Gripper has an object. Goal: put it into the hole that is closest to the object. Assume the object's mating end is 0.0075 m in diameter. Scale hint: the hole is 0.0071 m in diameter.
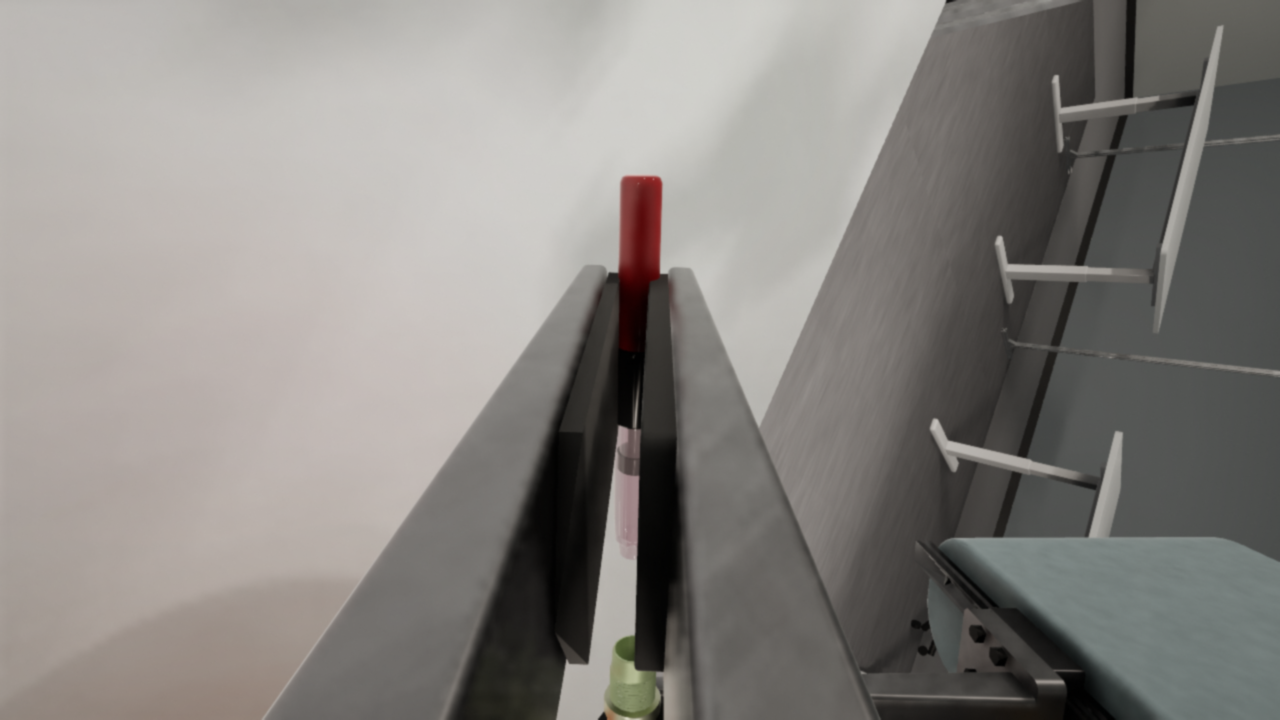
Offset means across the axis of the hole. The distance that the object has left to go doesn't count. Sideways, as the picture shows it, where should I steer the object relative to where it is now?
Further right
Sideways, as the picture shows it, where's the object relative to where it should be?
Too far left
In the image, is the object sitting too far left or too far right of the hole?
Left
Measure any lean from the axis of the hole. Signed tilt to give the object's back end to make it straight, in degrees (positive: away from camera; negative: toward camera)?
+12.7°
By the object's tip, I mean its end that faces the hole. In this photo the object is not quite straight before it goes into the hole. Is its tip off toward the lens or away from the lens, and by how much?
Away from the lens, 12.7°
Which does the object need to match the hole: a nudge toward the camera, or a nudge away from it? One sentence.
It needs a nudge toward the camera.
